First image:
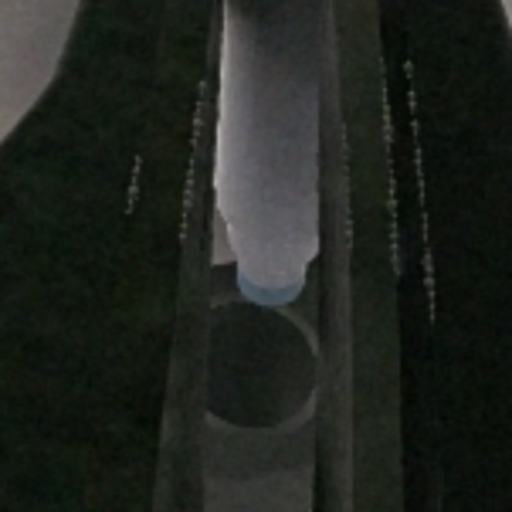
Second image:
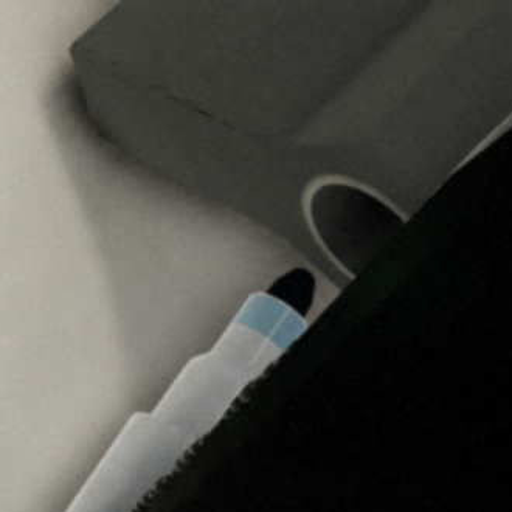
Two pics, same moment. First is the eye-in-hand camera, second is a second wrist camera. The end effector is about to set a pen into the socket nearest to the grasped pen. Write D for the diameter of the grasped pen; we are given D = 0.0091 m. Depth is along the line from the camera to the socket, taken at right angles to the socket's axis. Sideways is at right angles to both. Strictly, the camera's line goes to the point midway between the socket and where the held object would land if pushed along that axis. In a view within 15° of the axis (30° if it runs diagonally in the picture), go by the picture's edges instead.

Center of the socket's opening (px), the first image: (249, 364)
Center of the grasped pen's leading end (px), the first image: (267, 302)
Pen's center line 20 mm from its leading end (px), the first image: (282, 163)
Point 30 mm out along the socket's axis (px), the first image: (349, 172)
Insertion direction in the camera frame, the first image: [-0.17, 0.52, 0.84]
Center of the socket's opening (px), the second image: (368, 241)
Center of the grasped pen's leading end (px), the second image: (307, 272)
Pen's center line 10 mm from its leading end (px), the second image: (234, 380)
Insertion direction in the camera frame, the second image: [0.68, -0.68, 0.28]
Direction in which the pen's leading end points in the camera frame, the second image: [0.56, -0.80, 0.21]
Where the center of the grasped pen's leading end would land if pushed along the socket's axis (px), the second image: (337, 241)
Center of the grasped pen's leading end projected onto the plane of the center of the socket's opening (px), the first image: (257, 323)

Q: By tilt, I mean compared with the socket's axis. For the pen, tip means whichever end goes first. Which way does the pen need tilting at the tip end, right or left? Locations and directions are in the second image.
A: Right

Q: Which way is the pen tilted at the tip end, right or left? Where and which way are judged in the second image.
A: Left

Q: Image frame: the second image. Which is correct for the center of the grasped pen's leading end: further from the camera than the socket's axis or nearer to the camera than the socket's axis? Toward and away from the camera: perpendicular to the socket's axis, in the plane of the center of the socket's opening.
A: Further

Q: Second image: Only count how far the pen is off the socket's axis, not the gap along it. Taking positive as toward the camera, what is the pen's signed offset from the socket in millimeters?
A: -3.2 mm

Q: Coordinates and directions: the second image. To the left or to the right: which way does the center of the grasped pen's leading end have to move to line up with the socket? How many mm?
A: 1.7 mm right

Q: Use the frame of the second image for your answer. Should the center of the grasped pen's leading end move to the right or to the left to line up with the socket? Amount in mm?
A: 1.7 mm right

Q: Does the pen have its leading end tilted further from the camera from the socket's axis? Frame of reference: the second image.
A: No

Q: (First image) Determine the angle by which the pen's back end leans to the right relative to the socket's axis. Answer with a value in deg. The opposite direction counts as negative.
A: -10

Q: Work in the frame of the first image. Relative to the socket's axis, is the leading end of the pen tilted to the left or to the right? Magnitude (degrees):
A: 10 degrees right
